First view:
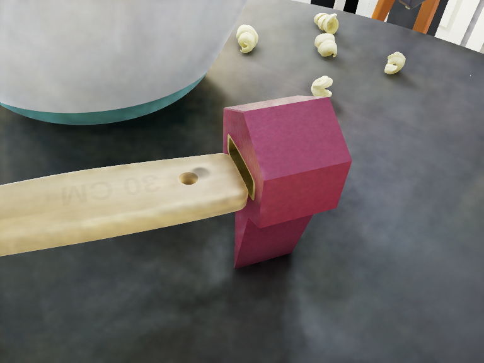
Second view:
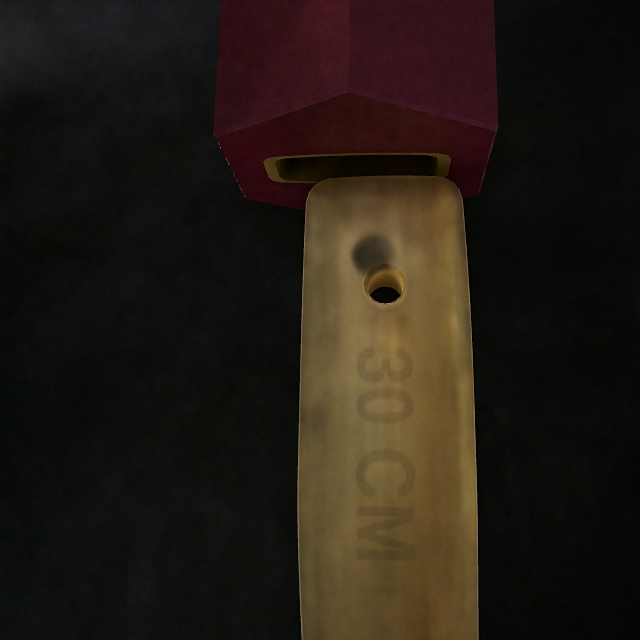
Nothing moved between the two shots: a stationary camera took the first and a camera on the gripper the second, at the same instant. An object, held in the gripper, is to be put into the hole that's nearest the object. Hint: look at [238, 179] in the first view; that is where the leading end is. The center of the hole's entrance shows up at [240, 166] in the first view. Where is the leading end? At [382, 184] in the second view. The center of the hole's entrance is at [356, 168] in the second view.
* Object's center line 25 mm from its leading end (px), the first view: [172, 189]
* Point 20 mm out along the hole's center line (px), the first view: [188, 177]
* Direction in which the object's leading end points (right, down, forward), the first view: [0.93, -0.15, 0.34]
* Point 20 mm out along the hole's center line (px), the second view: [355, 286]
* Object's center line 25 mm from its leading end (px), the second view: [383, 328]
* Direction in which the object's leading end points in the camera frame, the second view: [0.02, -0.95, 0.32]
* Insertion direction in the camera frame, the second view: [0.02, -0.97, 0.23]
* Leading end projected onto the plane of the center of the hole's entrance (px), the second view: [382, 174]
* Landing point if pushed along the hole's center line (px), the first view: [243, 177]
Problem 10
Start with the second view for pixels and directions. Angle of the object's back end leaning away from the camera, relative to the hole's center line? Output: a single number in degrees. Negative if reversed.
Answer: -5
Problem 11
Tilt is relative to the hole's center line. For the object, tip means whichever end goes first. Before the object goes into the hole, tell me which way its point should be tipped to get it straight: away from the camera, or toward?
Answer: Toward
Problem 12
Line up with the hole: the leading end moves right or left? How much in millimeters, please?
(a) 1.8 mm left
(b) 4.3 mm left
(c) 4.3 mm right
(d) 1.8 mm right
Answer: b
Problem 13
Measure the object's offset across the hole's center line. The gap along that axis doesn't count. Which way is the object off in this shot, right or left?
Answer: It's off to the right.
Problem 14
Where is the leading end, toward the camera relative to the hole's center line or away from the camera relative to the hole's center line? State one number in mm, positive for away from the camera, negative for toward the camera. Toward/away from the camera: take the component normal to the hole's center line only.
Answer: 2.2
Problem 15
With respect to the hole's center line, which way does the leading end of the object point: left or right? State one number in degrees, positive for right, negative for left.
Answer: 0
